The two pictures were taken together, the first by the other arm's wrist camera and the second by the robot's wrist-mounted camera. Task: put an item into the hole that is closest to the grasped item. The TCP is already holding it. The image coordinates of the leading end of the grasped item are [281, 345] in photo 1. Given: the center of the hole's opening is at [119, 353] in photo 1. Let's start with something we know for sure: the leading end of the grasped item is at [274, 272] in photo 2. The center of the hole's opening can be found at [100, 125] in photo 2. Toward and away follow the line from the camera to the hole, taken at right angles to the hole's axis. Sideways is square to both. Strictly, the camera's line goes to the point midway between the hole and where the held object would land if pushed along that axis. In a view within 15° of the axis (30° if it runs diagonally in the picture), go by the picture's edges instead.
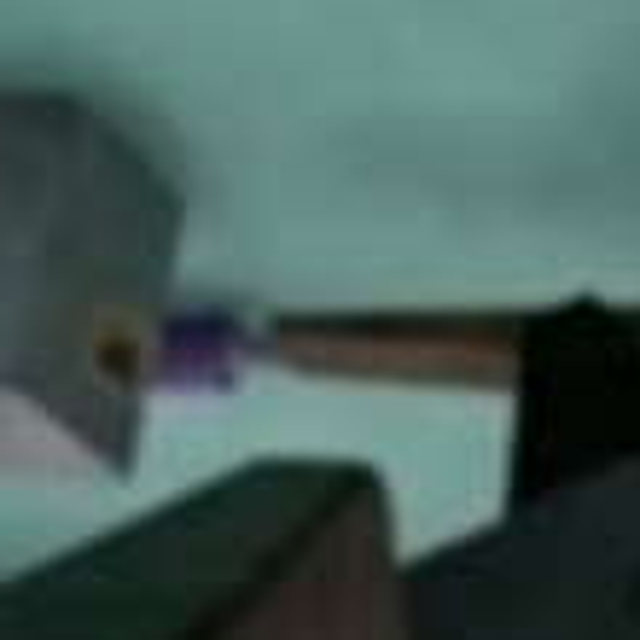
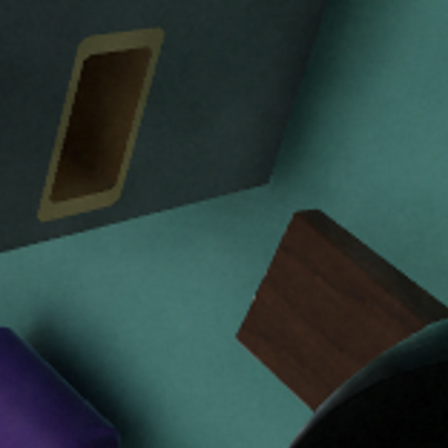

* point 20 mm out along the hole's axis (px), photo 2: [245, 245]
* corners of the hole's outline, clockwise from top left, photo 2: [84, 55], [153, 45], [115, 189], [48, 204]
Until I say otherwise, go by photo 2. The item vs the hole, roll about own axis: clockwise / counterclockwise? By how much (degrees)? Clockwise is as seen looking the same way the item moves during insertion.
clockwise, 9°
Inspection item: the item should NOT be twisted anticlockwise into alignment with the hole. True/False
False
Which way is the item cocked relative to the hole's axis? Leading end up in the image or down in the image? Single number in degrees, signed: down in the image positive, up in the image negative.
0
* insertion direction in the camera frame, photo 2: [-0.74, -0.55, 0.40]
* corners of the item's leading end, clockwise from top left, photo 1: [269, 309], [298, 356], [292, 380], [263, 333]
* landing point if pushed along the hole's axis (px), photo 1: [129, 341]
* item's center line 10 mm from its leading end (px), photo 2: [352, 338]
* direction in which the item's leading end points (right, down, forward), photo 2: [-0.74, -0.56, 0.38]
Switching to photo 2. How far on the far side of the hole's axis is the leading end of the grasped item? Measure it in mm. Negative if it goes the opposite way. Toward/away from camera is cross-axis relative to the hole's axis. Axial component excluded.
3.4
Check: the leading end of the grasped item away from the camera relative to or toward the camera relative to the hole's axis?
away
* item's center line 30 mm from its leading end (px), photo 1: [492, 350]
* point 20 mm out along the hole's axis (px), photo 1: [258, 357]
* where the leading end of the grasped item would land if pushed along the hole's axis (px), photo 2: [116, 142]
